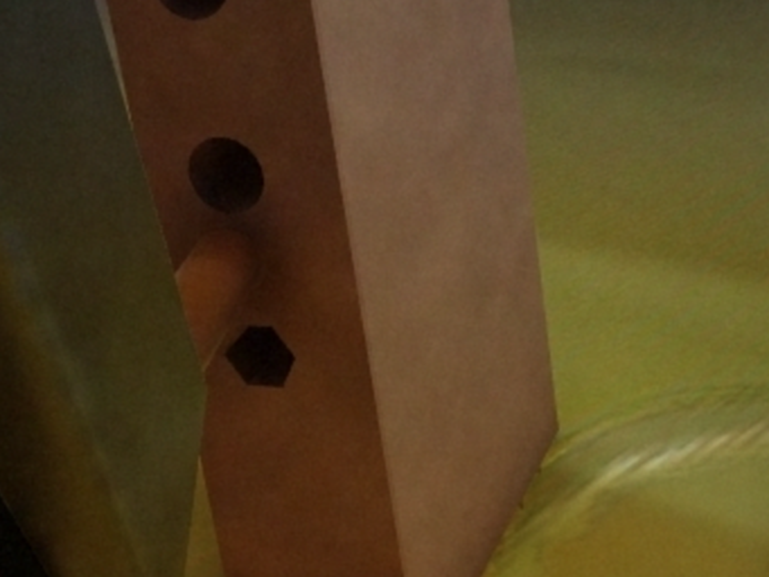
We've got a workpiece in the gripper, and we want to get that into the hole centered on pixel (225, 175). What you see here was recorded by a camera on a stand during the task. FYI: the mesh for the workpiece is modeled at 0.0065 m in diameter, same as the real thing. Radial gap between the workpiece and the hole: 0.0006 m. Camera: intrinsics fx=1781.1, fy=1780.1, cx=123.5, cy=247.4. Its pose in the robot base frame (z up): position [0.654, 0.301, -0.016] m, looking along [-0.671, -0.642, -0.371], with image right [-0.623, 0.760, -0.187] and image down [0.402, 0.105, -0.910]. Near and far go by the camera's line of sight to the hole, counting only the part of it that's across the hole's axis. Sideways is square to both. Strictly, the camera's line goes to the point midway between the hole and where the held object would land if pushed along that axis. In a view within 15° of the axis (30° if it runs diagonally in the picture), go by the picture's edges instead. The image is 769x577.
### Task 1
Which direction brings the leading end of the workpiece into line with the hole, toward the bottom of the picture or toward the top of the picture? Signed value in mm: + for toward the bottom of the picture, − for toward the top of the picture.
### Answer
-5.8
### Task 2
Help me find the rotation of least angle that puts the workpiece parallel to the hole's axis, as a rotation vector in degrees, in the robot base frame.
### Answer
[-1, 6, -14]
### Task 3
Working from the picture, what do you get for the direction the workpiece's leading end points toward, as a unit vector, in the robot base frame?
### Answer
[-0.90, -0.43, -0.11]
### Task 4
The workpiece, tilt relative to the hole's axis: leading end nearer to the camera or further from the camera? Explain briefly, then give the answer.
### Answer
Leading end at (228, 259)
10 mm back along its center line: (205, 294)
If it were straight, that would be at (182, 306)
The difference has a component of 22.0 px nearer to the camera
At about 8.87 px/mm, that's 22.0 / 8.87 = 2.5 mm
Its back end leans asin(2.5 / 10) = 14° that way, so its leading end points further from the camera
=> Further
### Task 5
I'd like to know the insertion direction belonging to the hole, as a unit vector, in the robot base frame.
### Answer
[-0.98, -0.20, 0.00]
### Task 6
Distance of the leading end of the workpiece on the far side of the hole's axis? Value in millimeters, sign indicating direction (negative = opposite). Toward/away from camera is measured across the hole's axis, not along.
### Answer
5.4
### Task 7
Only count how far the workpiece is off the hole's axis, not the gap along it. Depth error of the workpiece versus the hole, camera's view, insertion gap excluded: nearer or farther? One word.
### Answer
farther
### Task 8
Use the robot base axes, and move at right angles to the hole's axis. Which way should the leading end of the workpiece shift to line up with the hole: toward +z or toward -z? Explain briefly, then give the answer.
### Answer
Move toward the bottom of the picture ≈ -5.8 mm, along [-0.13, 0.63, -0.77]
Move further from the camera ≈ -5.4 mm, along [0.16, -0.75, -0.64]
z: -5.8 × -0.77 + -5.4 × -0.64 = 7.9 mm
=> +z
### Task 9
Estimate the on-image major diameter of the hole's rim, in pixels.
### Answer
82 px
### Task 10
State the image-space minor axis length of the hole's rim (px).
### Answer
68 px
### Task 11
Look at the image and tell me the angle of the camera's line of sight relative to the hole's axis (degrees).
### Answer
34°
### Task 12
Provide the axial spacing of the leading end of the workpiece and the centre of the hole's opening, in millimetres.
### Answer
1.5 mm
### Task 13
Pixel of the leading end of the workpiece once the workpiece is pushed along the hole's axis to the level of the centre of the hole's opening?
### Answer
(235, 252)
